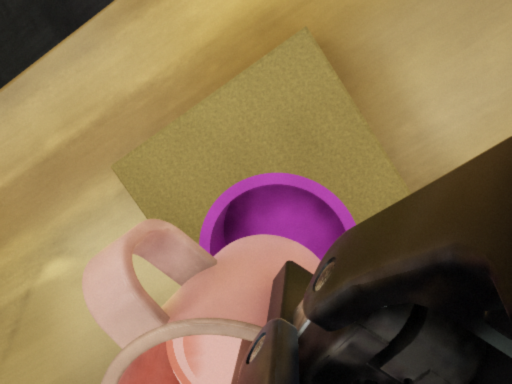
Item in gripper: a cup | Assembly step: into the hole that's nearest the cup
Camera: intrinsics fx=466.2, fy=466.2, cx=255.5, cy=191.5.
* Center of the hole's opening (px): [278, 253]
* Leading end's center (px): [269, 292]
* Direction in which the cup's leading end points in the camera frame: [0.18, -0.31, 0.93]
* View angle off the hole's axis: 21°
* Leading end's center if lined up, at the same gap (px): [270, 278]
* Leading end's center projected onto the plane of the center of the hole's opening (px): [276, 265]
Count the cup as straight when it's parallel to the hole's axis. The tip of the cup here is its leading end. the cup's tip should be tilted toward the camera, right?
no
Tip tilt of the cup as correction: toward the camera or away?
As correction, the tip should be tilted 6° away from the camera.
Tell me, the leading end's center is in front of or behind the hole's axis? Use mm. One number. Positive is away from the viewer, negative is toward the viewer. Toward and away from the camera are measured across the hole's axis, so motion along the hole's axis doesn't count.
6
